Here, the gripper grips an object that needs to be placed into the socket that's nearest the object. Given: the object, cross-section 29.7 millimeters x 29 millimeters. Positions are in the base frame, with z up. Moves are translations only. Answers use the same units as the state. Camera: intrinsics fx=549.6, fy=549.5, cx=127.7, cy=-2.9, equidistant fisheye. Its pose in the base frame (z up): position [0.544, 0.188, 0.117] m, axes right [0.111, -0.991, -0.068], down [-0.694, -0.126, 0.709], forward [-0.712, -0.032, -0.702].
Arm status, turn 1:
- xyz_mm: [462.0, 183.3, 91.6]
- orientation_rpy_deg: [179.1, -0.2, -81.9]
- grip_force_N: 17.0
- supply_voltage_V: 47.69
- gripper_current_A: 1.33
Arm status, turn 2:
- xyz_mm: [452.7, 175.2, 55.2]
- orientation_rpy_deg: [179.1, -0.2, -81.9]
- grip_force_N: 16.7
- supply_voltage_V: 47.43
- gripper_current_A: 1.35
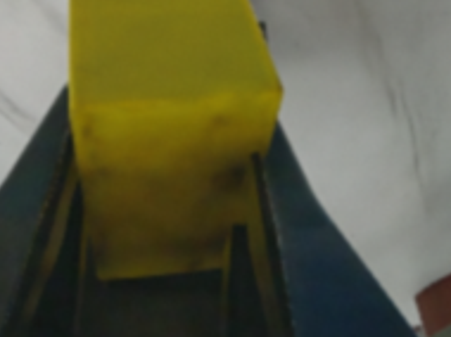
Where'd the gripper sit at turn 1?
[462.0, 183.3, 91.6]
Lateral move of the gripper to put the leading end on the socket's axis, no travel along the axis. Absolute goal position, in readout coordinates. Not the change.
[453.3, 170.8, 55.0]
